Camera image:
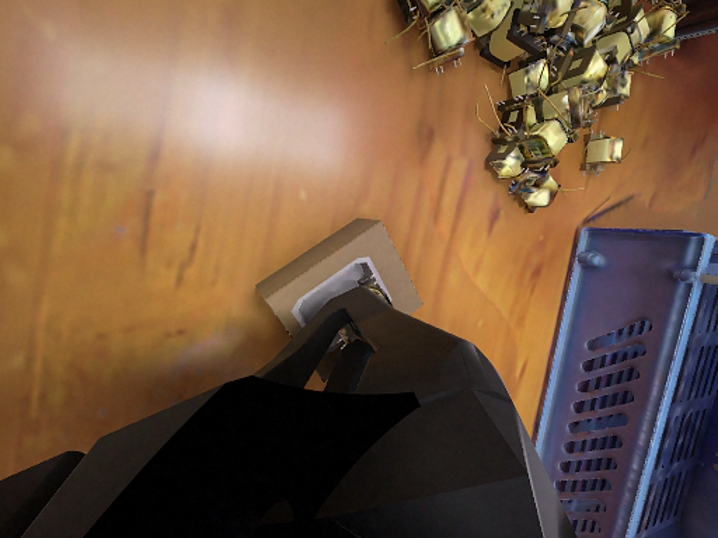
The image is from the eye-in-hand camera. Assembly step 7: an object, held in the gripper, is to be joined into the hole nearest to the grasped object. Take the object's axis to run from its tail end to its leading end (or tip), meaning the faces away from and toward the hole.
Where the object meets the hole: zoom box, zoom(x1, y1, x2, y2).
zoom(250, 230, 420, 400)
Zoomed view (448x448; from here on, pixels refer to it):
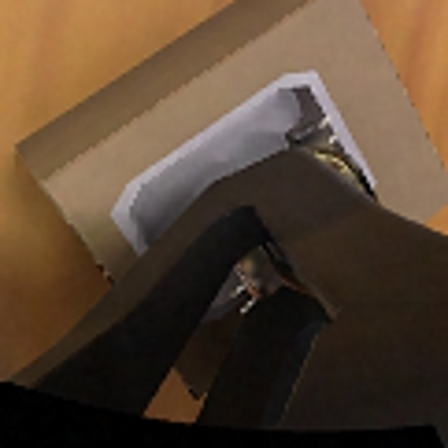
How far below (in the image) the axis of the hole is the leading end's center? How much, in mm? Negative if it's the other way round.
0.7
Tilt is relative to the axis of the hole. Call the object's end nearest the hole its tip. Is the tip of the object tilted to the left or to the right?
The tip is tilted to the left.
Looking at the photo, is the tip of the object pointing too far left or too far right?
It's pointing too far left.
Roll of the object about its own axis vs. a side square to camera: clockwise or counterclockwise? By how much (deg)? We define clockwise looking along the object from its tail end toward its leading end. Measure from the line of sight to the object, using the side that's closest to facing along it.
clockwise, 35 degrees
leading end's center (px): (280, 210)
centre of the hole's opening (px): (251, 197)
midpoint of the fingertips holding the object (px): (289, 217)
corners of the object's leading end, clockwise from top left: (177, 223), (316, 105), (369, 198), (242, 318)
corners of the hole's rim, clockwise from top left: (118, 201), (302, 73), (369, 194), (201, 321)
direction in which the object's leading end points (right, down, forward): [-0.54, -0.07, 0.84]
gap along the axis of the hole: 4.9 mm
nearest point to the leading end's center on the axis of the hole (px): (265, 207)
